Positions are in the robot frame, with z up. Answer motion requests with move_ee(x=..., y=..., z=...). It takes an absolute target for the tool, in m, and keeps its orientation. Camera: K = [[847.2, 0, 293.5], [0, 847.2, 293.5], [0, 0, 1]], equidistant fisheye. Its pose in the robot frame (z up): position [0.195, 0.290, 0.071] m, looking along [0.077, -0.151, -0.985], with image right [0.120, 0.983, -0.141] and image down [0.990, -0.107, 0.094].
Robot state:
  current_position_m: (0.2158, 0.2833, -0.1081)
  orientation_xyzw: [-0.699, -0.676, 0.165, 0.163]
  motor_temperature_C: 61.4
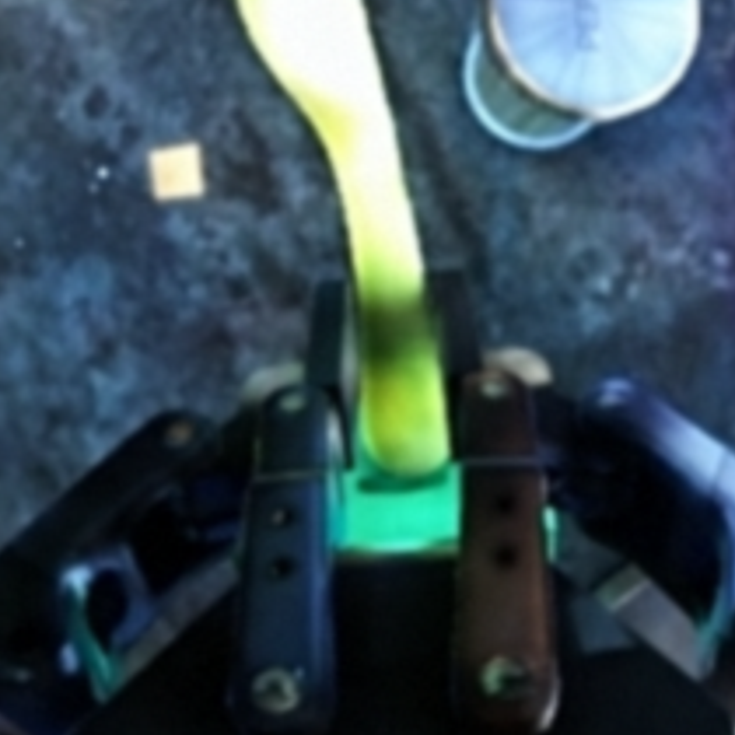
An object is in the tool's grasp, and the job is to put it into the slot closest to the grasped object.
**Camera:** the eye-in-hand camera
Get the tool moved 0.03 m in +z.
move_ee(x=0.2158, y=0.2833, z=-0.0781)
